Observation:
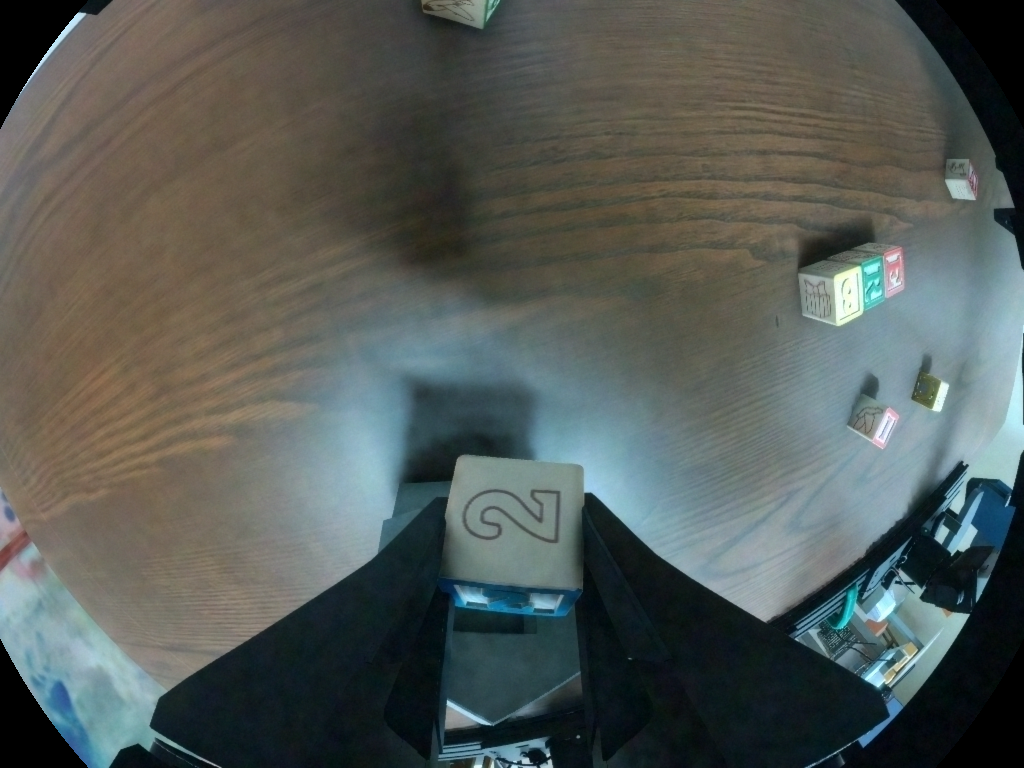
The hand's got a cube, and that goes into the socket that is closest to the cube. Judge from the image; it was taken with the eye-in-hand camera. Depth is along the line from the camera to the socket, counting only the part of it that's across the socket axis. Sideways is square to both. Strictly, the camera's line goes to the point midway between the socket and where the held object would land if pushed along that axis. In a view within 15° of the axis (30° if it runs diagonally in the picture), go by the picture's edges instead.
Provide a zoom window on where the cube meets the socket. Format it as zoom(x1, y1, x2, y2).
zoom(360, 440, 630, 710)
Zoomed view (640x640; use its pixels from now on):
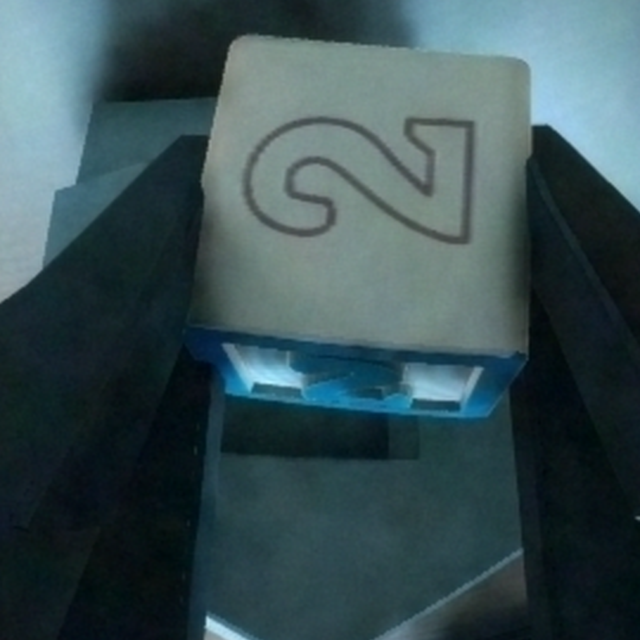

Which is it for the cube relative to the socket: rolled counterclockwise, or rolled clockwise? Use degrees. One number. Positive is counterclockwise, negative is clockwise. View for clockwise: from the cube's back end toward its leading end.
-7

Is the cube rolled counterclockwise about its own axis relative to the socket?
No

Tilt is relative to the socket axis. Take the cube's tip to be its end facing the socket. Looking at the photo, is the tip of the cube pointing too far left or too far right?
It's pointing too far right.

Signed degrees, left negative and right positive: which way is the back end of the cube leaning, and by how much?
-9°

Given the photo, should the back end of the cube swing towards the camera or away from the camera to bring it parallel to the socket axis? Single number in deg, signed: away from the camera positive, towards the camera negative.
10

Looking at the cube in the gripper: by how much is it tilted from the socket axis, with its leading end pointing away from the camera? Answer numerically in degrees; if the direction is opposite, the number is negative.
10

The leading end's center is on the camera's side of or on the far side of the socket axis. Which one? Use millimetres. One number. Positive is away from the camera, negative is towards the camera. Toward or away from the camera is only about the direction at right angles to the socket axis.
-2.5

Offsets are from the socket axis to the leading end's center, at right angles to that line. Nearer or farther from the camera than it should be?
nearer

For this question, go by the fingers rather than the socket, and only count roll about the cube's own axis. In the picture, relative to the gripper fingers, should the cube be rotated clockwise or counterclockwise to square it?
It should be rotated counterclockwise.
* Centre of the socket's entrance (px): (314, 360)
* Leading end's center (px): (363, 287)
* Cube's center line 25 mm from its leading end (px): (365, 204)
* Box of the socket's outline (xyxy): [204, 259, 420, 459]
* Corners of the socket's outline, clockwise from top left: (214, 259), (409, 274), (420, 459), (204, 451)
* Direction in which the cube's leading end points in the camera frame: [0.00, 0.69, 0.72]
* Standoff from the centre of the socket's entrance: 36.4 mm
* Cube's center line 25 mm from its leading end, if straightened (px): (423, 188)
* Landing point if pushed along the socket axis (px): (308, 375)
